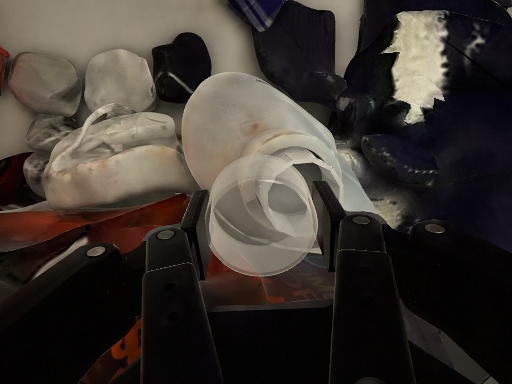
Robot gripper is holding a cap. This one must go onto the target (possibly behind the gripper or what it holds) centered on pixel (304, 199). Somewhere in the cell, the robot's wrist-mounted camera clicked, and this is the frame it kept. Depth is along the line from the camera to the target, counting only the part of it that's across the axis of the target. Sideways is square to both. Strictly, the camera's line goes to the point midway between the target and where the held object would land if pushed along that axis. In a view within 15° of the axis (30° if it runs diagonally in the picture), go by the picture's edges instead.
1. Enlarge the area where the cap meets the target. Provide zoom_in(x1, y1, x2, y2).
zoom_in(90, 40, 400, 350)
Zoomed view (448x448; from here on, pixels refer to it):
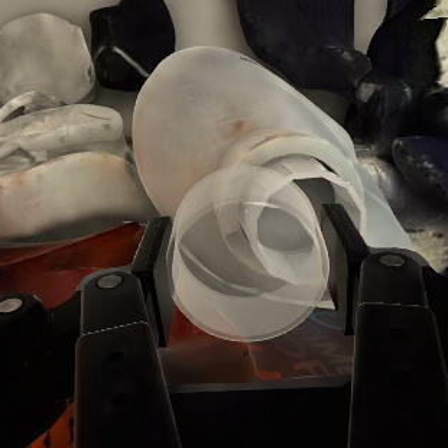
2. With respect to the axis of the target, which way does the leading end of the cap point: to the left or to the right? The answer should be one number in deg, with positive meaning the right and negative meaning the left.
7
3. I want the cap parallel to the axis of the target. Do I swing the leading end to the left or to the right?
Left
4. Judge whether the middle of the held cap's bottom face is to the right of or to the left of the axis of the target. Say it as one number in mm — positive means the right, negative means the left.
-19
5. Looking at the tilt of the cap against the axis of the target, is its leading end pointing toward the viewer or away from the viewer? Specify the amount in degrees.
Toward, 2 degrees
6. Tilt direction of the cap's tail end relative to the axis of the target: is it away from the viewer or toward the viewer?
Away
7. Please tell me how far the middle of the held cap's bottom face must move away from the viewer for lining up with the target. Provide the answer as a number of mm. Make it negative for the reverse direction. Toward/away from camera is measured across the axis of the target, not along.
12
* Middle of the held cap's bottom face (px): [245, 236]
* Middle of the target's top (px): [309, 229]
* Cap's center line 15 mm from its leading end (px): [247, 257]
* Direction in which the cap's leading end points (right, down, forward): [-0.02, -0.37, 0.93]
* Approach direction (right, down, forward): [-0.11, -0.28, 0.96]
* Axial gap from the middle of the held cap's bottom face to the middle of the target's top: 5 mm
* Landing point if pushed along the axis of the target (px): [243, 231]
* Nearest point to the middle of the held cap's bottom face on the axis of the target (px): [313, 234]
